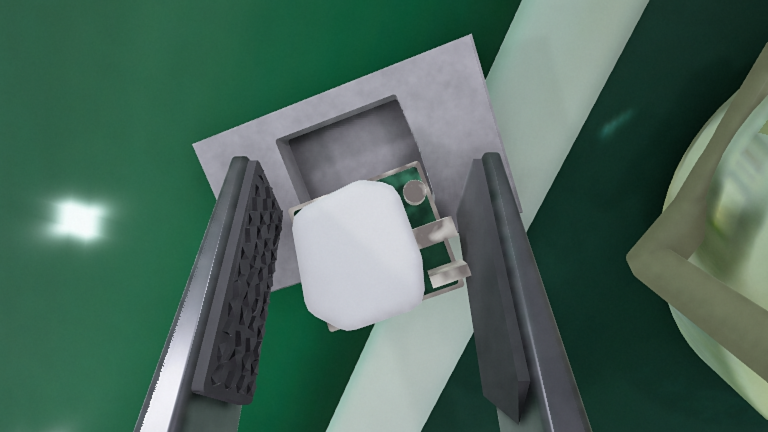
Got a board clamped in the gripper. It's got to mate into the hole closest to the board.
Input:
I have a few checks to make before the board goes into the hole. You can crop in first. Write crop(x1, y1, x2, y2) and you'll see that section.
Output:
crop(220, 40, 600, 420)
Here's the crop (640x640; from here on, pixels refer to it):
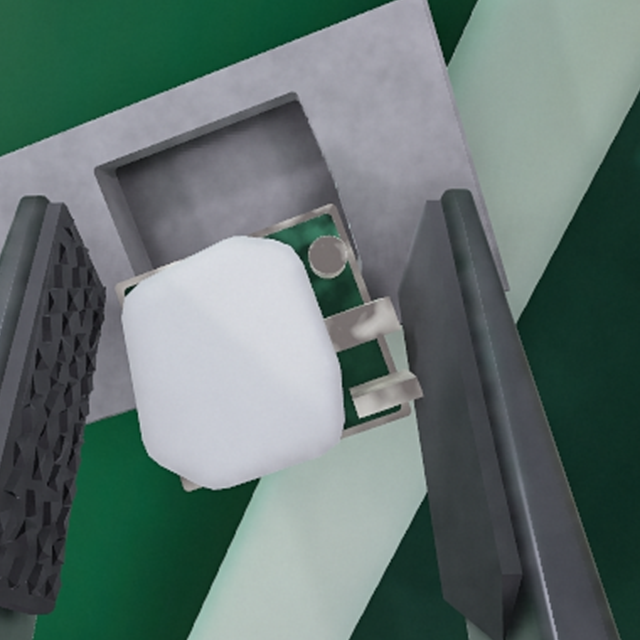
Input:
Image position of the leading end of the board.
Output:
(264, 346)
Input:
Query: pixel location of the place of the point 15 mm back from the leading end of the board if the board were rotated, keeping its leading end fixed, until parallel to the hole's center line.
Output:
(255, 374)
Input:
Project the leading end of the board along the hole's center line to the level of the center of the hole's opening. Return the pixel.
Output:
(273, 321)
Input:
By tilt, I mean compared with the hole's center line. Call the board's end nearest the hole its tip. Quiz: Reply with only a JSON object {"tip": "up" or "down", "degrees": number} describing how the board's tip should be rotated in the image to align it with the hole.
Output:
{"tip": "up", "degrees": 13.0}
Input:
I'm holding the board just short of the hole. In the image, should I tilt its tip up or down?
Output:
Up
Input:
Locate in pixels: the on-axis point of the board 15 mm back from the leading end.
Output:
(254, 352)
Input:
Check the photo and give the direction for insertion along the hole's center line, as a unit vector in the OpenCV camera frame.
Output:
[0.08, -0.20, 0.98]
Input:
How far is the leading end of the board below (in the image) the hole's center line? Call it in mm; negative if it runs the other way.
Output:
+19.2
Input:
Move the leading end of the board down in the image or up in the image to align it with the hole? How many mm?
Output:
19.2 mm up
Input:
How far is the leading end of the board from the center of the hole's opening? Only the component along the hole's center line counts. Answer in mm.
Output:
Can't tell exactly from nearly end-on: about 8 to 21 mm. A side view would help.
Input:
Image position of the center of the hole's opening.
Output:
(230, 226)
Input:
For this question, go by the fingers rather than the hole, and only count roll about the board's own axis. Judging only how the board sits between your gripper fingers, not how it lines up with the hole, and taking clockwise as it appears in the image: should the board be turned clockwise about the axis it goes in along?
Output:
Yes
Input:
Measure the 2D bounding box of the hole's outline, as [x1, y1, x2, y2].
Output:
[92, 86, 369, 351]
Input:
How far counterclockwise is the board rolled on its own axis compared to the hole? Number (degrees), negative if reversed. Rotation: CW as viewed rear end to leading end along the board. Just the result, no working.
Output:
+1.4
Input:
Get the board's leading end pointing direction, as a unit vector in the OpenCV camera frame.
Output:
[0.08, 0.02, 1.00]
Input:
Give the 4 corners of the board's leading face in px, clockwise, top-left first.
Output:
(117, 285), (342, 201), (420, 409), (187, 489)
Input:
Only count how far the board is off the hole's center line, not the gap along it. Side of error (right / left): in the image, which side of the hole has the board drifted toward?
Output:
Right
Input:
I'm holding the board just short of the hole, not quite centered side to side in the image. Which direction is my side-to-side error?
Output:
Rightward.
